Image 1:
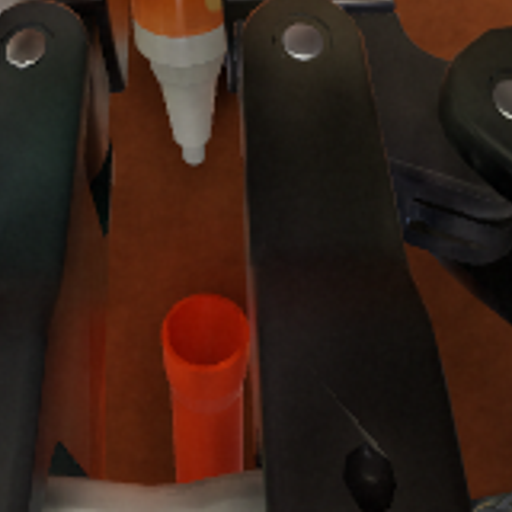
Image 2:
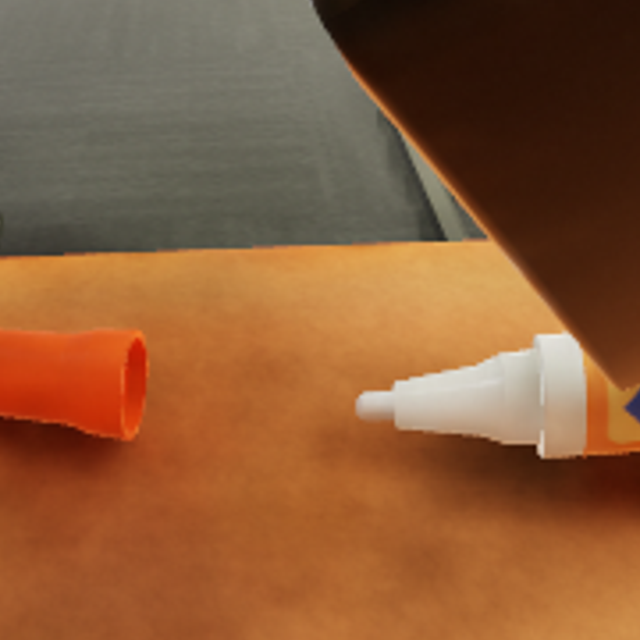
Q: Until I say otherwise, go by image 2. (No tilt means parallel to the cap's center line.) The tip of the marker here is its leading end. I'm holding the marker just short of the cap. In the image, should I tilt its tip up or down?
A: Up
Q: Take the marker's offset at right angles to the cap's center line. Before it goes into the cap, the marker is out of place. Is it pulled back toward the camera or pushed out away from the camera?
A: Pushed out
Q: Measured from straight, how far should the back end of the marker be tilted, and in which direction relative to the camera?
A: 4°, away from the camera
